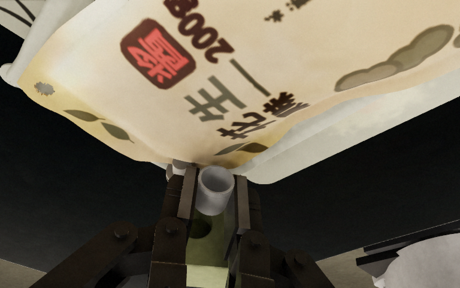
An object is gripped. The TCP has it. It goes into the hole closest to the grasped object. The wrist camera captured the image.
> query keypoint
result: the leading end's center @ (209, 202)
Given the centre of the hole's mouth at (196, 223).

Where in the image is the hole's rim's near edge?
(195, 238)
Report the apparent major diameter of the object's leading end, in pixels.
34 px
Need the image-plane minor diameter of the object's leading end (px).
28 px
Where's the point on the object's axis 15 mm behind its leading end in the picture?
(215, 184)
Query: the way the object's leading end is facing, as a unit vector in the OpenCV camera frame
[-0.22, 0.68, 0.70]
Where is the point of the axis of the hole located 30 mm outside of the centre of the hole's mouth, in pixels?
(196, 196)
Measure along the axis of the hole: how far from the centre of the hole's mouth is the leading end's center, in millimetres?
30.2 mm
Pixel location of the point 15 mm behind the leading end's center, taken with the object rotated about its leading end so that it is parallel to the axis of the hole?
(210, 186)
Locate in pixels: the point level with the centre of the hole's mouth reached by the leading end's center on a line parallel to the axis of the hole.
(207, 229)
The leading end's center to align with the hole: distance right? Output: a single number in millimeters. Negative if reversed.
-6.4
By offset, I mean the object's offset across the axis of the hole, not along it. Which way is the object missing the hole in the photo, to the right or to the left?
It's missing it to the right.
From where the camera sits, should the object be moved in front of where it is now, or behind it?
behind
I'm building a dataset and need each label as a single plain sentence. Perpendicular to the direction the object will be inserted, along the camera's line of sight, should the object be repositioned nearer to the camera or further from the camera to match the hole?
It should be repositioned further from the camera.
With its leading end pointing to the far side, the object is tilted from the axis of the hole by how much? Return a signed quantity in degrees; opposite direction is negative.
-6
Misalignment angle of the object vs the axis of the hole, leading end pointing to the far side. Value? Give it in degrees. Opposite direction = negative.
-6
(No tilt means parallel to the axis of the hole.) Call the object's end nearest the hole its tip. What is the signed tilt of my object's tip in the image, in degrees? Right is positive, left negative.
-9°
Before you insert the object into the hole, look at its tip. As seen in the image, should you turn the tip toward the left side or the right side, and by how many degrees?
The right side, 9 degrees
